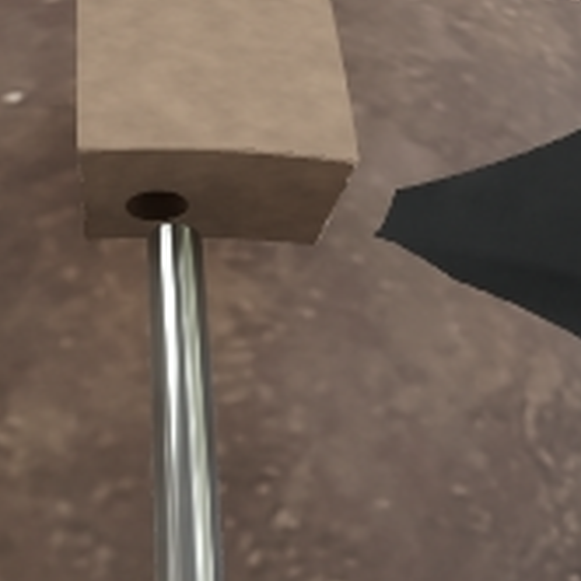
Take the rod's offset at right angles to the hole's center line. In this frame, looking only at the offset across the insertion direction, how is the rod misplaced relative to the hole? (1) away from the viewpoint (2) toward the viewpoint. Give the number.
2
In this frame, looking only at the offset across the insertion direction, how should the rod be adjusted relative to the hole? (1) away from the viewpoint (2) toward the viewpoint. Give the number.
1
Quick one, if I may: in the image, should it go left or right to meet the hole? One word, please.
left
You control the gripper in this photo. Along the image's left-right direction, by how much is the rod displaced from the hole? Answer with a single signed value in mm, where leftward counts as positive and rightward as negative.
-2.1 mm
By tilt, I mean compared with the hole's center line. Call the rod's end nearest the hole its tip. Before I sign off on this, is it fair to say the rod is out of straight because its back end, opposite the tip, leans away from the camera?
No
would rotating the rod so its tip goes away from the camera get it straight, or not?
no
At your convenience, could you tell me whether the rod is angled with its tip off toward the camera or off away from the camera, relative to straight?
Away
